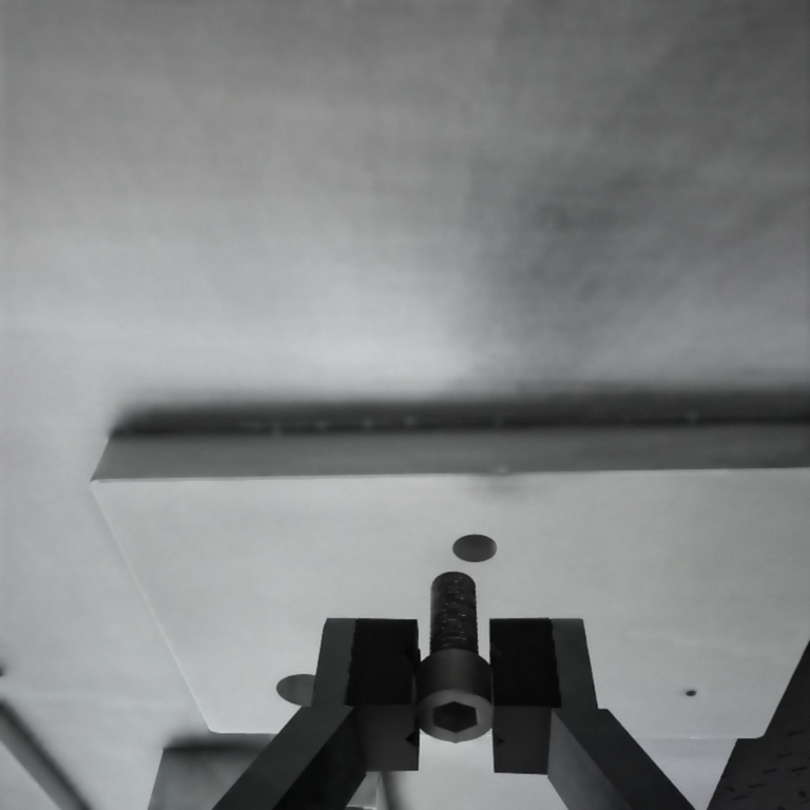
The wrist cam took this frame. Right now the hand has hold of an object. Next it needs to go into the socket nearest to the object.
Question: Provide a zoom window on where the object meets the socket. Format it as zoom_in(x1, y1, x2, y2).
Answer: zoom_in(250, 380, 680, 810)
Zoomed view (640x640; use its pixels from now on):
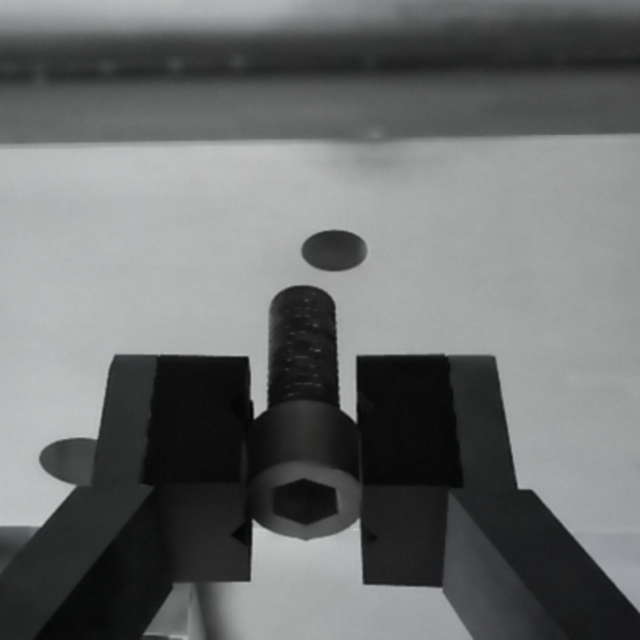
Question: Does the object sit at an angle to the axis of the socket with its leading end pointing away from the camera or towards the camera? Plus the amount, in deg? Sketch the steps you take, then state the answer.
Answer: Leading end at [302, 306]
20 mm back along its center line: [304, 437]
If it were straight, that would be at [302, 456]
The difference has a component of 16.9 px towards the camera
At about 4.66 px/mm, that's 16.9 / 4.66 = 3.6 mm
Its back end leans asin(3.6 / 20) = 10° that way, so its leading end points away from the camera
=> Away, 10°
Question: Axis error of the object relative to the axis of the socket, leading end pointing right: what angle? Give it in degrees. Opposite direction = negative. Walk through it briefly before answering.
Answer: Leading end at [302, 306]
20 mm back along its center line: [304, 437]
If it were straight, that would be at [302, 456]
The difference has a component of 2.6 px right
At about 9.08 px/mm, that's 2.6 / 9.08 = 0.3 mm
Its back end leans asin(0.3 / 20) = 1° that way, so its leading end points left
=> -1
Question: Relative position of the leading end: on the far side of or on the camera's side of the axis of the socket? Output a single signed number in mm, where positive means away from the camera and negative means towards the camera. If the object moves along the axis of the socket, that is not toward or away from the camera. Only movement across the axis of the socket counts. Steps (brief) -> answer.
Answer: Leading end at [302, 306], socket at [334, 251]
Gap along the axis ≈ 15.5 mm
Pushed straight in, it lands at [302, 209]
Its miss has a component of 42.3 px towards the camera
Scale that way ≈ 4.68 px/mm
Offset = 42.3 / 4.68 = 9.0 mm
=> -9.0
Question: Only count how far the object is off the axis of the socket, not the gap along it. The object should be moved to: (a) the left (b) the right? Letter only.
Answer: b
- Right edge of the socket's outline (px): [368, 251]
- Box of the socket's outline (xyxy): [302, 230, 367, 271]
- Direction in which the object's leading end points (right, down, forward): [0.04, -0.52, 0.85]
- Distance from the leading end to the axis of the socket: 10.0 mm
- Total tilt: 10°
